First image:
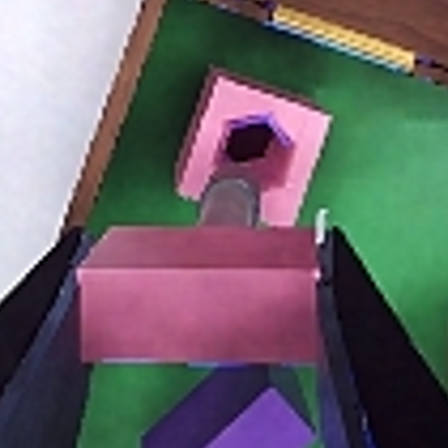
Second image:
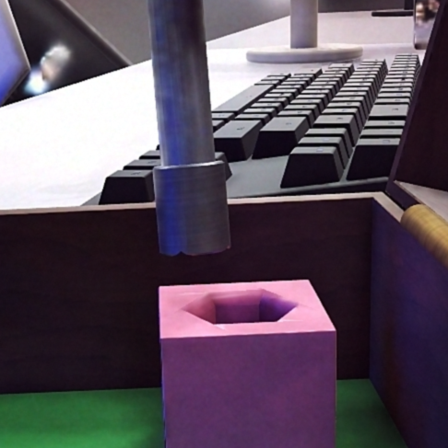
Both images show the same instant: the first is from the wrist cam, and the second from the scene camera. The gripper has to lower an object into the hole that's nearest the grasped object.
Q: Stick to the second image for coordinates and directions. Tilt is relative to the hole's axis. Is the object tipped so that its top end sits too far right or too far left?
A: left
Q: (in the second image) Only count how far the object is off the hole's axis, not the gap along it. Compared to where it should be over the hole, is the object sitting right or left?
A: left
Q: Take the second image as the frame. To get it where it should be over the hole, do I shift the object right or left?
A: right
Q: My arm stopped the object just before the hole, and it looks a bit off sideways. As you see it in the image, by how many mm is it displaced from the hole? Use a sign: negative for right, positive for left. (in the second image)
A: +7 mm
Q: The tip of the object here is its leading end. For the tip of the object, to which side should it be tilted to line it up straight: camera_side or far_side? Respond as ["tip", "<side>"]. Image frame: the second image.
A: ["tip", "far_side"]
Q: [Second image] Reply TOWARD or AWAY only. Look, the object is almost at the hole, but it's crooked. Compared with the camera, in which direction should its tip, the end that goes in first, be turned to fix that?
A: AWAY
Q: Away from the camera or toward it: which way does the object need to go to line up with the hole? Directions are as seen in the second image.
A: toward
